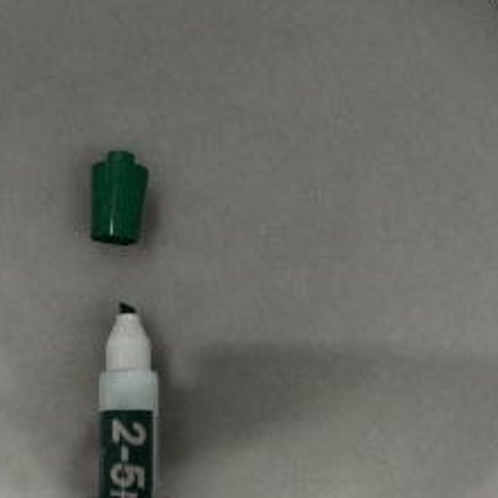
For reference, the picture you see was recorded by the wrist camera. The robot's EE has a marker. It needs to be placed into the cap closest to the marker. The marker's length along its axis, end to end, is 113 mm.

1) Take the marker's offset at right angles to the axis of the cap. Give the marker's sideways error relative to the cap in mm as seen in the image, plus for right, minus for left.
+4.4 mm
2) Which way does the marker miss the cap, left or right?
right
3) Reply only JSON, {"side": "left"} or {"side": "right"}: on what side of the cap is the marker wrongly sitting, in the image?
{"side": "right"}
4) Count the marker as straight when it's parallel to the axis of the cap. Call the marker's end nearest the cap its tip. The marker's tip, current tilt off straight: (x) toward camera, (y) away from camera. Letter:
y
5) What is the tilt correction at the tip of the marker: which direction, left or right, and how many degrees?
Right, 5.8°
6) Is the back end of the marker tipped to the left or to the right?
right
